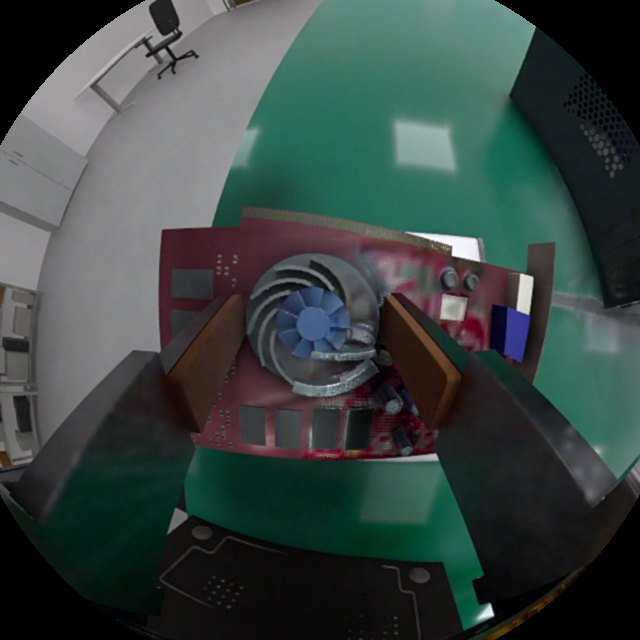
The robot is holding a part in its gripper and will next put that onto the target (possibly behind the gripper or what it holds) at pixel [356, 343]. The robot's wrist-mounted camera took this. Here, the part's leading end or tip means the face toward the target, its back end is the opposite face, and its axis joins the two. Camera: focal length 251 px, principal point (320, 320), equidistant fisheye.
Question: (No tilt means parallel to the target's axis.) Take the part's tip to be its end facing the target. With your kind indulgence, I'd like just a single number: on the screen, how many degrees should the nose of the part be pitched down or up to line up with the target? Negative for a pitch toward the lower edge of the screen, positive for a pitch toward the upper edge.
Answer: -17.1°

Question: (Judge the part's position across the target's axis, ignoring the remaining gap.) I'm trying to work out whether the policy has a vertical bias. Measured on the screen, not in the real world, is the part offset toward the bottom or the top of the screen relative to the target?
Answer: Bottom

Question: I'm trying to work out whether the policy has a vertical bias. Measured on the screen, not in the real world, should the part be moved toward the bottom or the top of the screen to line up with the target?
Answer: Top

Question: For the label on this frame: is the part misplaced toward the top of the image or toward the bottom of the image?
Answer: Bottom

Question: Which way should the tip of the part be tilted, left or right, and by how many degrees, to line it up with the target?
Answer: Right, 11.8 degrees

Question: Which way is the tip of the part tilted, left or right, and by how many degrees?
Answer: Left, 11.8 degrees

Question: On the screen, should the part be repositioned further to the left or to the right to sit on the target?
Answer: It should be repositioned further to the left.

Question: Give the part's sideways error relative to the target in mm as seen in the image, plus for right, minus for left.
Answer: +6 mm

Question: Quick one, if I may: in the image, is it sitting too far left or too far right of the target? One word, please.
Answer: right
